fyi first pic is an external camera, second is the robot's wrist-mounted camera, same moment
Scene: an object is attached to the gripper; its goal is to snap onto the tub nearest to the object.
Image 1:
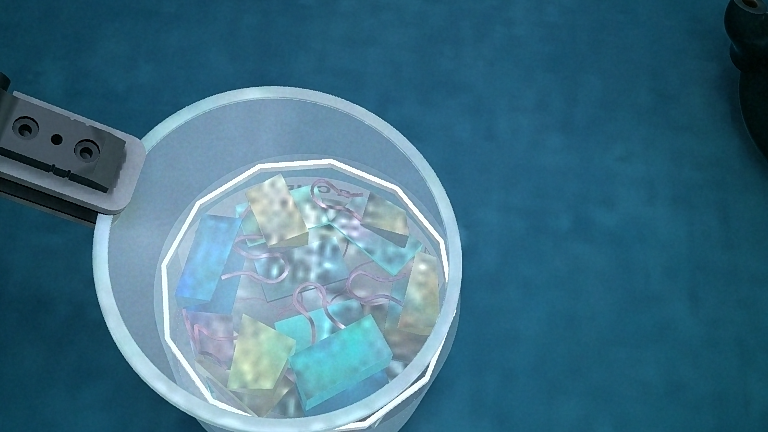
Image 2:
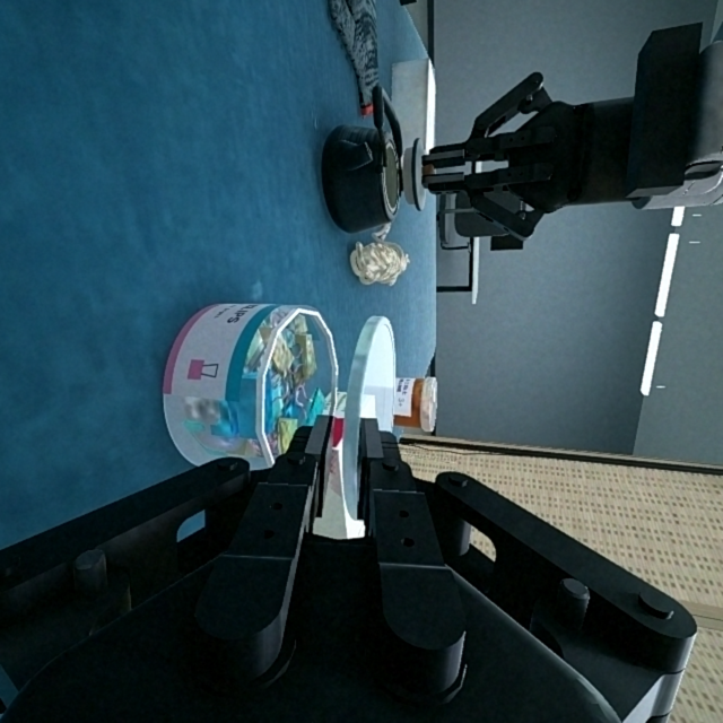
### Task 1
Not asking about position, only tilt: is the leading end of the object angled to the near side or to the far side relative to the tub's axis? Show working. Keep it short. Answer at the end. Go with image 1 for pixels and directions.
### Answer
If it were straight, the object would be seen about 23° from end-on
It's seen about 20° from end-on
Its rear end leans 23 - 20 = 3° to the near side, so its leading end points to the far side
Answer: Far side
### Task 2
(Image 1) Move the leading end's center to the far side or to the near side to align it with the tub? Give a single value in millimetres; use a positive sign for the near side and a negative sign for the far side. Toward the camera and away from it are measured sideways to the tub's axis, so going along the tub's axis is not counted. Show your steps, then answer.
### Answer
Image 1: leading end at x=281, y=254, tub at x=308, y=290
Image 2: leading end at x=369, y=415, tub at x=307, y=394
Let g be the gap along the axis, d the offset away from image 1's camera, and s the offset to the right in image 1
s ≈ -8.6 mm
In image 1 it looks 9.2 mm out along the axis: 0.36 g + 0.93 d + 0.04 s = 9.2
In image 2 it looks 32.6 mm out along the axis: 0.91 g - 0.2 d + 0.37 s = 32.6
Solving: g = 38.3 mm, d = -4.6 mm
Answer: -4.6
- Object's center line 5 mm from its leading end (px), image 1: x=283, y=248
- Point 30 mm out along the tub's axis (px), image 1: x=312, y=253
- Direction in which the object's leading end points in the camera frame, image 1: [-0.18, 0.37, 0.91]
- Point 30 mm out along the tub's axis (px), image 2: x=357, y=398
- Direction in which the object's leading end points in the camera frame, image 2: [-0.97, -0.06, 0.22]
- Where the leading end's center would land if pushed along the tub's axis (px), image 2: x=301, y=409
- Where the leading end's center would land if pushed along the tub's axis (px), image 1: x=280, y=301
